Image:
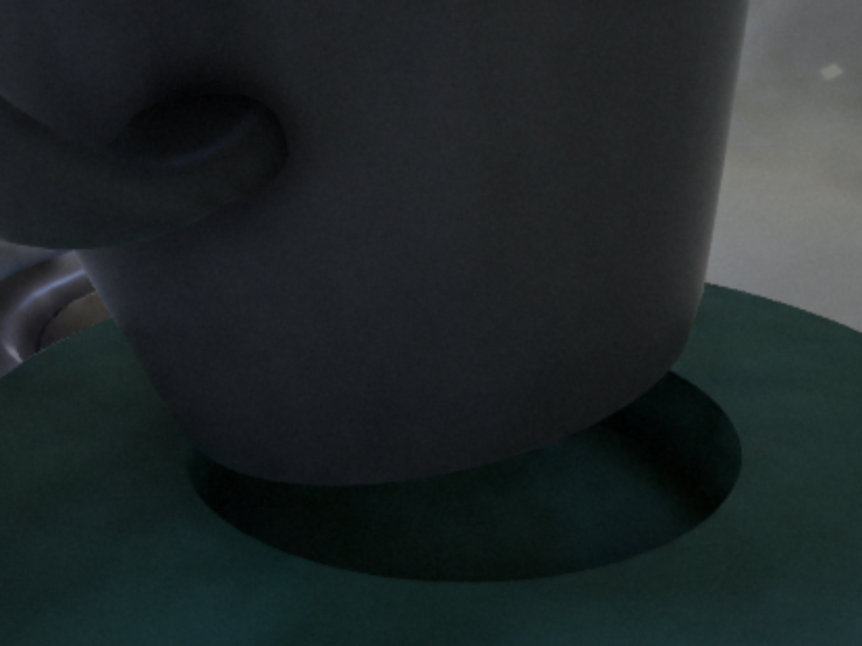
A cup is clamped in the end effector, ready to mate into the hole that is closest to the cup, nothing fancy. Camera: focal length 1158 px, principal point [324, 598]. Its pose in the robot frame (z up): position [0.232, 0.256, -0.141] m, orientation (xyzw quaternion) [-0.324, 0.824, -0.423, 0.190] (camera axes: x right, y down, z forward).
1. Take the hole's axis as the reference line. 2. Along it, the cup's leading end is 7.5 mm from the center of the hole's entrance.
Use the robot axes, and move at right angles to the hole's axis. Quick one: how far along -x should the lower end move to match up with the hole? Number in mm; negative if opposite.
3.6

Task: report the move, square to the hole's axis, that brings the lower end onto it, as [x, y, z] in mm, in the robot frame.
[-3.6, -0.5, 0.0]

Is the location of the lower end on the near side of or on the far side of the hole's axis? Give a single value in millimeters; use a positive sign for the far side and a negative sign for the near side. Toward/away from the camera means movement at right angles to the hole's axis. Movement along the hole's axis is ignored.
1.9

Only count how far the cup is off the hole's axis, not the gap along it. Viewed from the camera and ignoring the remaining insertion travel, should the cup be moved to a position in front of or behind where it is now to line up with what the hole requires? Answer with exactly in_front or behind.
in_front

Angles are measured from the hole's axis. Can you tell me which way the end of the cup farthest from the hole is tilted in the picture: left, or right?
Left

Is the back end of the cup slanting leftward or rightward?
It slants leftward.

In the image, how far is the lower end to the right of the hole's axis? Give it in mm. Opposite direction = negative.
-3.1

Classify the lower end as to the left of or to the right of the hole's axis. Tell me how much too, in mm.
left, 3.1 mm

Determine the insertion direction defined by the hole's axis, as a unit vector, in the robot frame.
[0.00, 0.00, -1.00]
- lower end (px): [429, 362]
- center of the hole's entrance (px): [455, 429]
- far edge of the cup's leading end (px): [433, 274]
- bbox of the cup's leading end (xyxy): [188, 263, 693, 494]
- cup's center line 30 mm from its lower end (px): [375, 84]
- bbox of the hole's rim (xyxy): [182, 327, 741, 581]
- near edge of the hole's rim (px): [455, 582]
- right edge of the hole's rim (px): [737, 431]
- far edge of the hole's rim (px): [455, 326]
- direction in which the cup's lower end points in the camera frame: [0.23, 0.81, 0.55]
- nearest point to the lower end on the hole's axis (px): [457, 369]
